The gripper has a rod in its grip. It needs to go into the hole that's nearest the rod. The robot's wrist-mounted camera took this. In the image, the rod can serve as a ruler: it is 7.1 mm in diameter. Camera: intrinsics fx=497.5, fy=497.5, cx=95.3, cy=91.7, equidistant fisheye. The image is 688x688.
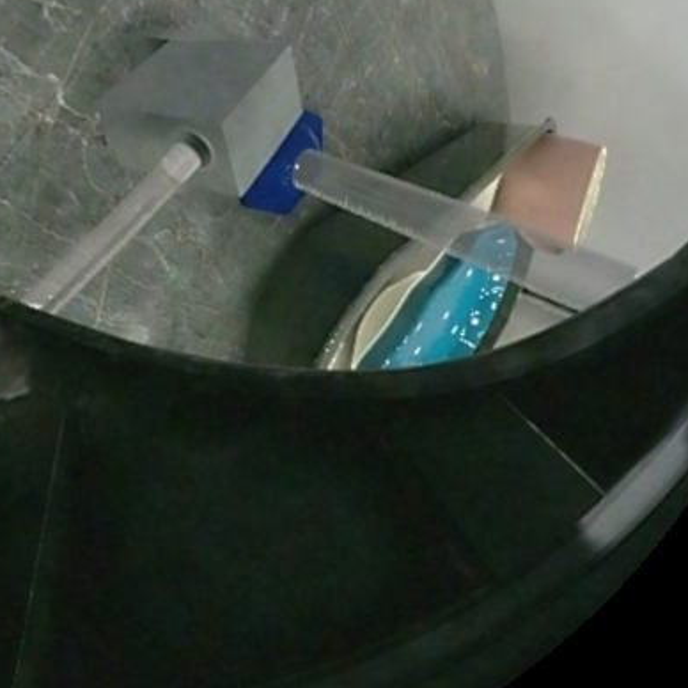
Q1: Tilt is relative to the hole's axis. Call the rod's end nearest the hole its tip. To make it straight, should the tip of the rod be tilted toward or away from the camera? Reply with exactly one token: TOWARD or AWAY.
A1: AWAY

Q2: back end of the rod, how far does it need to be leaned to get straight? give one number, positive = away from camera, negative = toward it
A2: -11°

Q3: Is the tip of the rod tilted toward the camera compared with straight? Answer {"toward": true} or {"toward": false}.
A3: {"toward": true}
